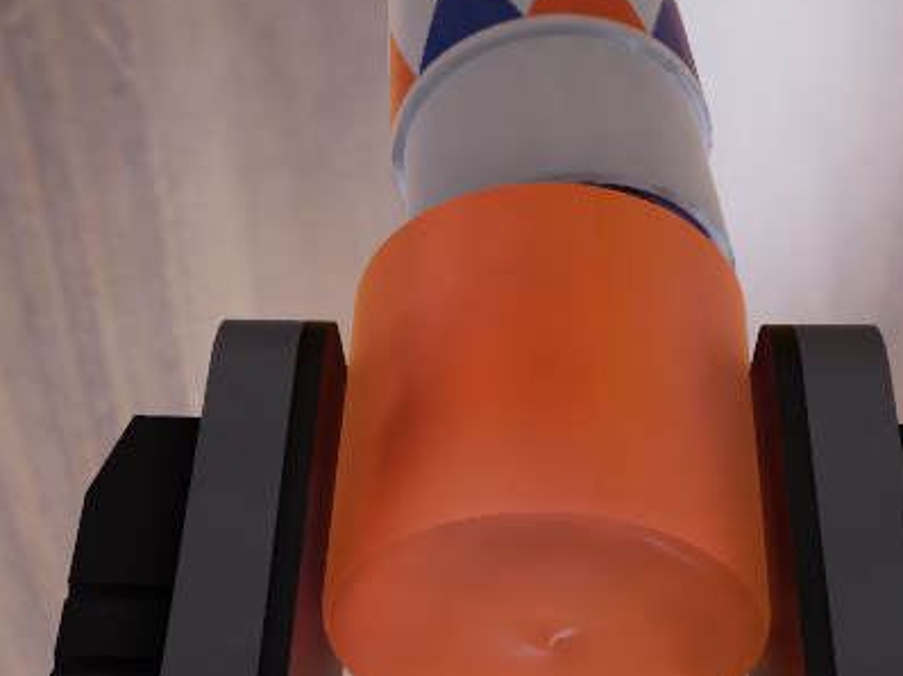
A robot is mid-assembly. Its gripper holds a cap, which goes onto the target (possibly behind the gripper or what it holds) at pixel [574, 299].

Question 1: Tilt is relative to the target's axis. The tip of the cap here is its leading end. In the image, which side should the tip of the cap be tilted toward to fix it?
Left
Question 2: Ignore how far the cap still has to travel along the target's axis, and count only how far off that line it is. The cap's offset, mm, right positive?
-2.0 mm
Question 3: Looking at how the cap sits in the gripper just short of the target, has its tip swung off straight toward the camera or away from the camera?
Its tip has swung 3° toward the camera.
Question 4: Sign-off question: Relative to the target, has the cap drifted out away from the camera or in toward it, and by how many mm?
In toward the camera, 5.4 mm
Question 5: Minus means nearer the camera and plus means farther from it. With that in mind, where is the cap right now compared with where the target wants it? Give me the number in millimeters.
-5.4 mm
